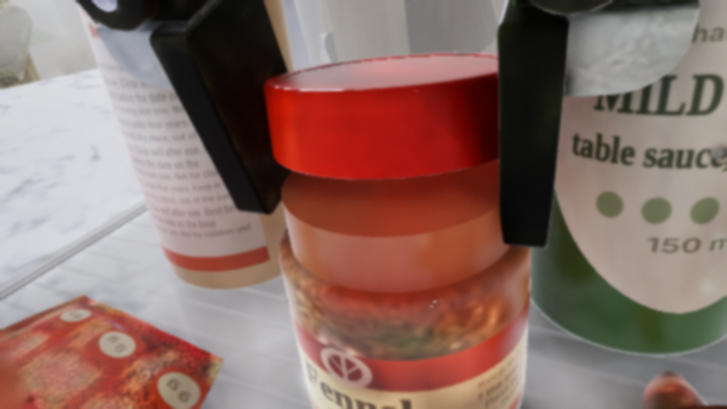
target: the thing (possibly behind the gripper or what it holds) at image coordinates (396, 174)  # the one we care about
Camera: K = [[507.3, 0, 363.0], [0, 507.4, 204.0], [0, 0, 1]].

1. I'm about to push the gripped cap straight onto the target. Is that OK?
No. Tilt the gripped cap's tail end 7° nearer to the camera, pivoting on its lower end. Move the gripped cap 0.5 mm to the left and 8.2 mm nearer to the camera. Then push it straight on.
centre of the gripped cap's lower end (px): (396, 139)
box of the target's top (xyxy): [281, 132, 518, 237]
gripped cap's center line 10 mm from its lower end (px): (392, 84)
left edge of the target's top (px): (281, 185)
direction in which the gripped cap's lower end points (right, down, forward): [0.09, 0.93, 0.36]
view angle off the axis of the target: 65°
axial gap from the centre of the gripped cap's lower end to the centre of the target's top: 3.1 mm
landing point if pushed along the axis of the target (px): (397, 155)
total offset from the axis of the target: 8.2 mm
